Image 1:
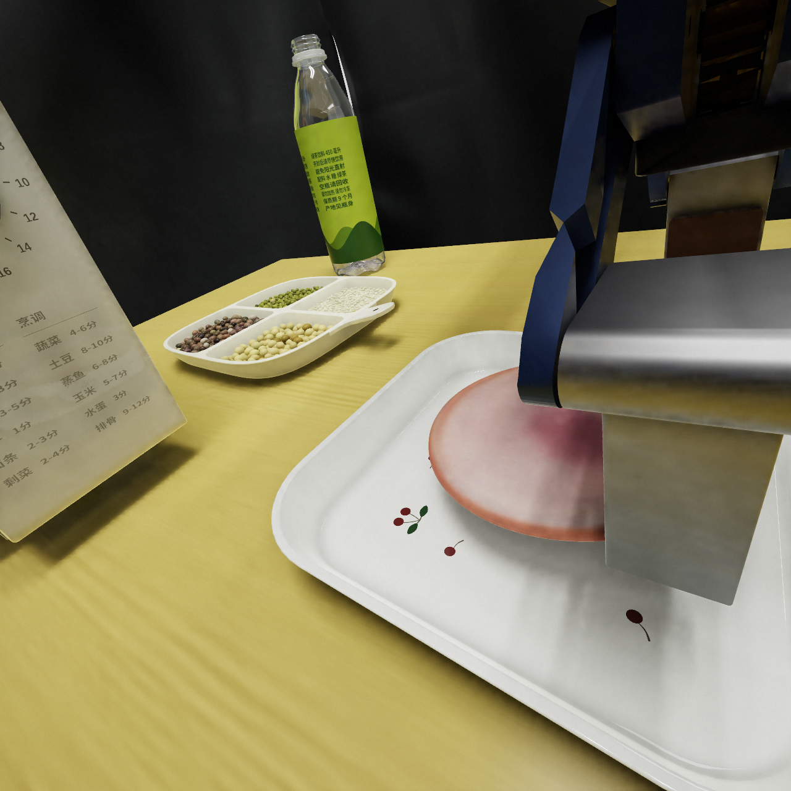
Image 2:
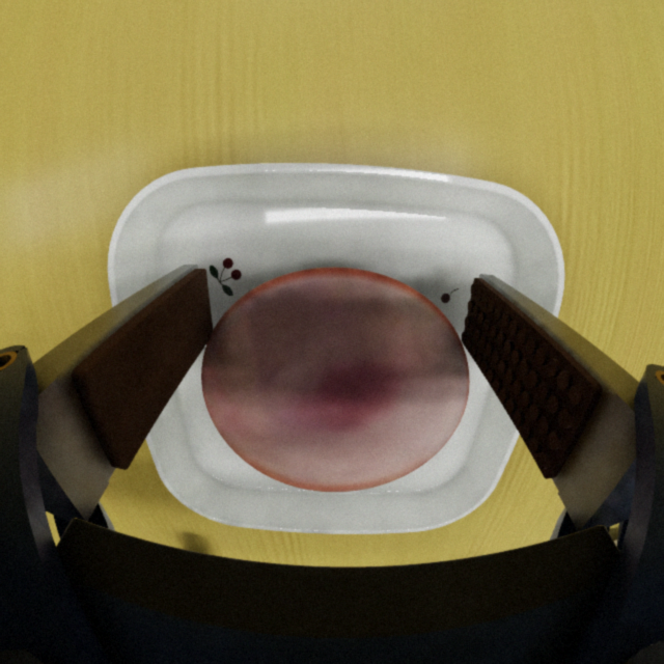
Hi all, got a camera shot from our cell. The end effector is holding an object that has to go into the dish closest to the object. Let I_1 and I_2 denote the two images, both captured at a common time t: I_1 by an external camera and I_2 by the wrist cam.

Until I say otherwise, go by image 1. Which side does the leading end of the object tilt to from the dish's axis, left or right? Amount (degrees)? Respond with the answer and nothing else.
Right, 2.8 degrees
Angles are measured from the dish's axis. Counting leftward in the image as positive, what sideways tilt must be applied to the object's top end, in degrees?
-2.8°
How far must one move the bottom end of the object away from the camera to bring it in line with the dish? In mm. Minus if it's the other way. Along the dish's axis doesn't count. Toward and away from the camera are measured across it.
2.1
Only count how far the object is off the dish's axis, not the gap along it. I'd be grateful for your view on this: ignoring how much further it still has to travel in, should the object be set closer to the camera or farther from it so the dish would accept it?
farther
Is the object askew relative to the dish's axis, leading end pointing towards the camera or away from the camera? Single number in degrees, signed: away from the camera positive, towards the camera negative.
-0.9
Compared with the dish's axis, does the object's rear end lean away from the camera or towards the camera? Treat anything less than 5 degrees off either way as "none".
none
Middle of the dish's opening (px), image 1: (542, 435)
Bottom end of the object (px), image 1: (560, 432)
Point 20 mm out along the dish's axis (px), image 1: (542, 385)
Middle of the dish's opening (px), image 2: (333, 409)
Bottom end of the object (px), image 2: (335, 400)
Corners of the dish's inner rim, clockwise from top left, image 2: (106, 188), (572, 209), (472, 523), (179, 514)
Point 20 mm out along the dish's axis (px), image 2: (332, 449)
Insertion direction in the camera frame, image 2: [0.00, -0.38, 0.92]
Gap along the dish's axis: 3.4 mm
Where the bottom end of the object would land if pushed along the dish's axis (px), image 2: (335, 394)
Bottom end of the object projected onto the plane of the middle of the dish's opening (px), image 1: (560, 440)
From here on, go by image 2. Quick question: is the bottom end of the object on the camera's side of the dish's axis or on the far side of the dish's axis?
Camera's side
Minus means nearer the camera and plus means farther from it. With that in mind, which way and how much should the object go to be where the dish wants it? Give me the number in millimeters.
+5.9 mm
